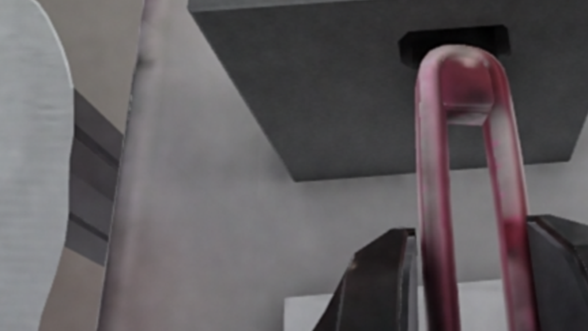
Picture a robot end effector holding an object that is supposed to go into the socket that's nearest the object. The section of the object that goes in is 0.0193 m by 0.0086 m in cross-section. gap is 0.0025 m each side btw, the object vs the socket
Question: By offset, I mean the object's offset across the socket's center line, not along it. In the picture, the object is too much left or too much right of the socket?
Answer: Too much right

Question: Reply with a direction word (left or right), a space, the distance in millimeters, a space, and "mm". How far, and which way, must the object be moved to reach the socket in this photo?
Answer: left 0.7 mm

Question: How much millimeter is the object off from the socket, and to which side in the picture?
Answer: 0.7 mm to the right

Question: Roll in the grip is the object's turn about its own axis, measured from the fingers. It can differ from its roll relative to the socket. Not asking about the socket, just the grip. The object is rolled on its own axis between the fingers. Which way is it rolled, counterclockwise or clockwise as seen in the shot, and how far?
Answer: Clockwise, 14°

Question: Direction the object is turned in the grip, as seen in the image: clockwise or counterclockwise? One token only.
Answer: clockwise

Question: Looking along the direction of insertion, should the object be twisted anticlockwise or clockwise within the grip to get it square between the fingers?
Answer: anticlockwise

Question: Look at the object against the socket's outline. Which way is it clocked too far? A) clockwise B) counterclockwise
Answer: A

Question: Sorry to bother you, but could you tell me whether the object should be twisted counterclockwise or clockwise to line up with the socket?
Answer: Counterclockwise
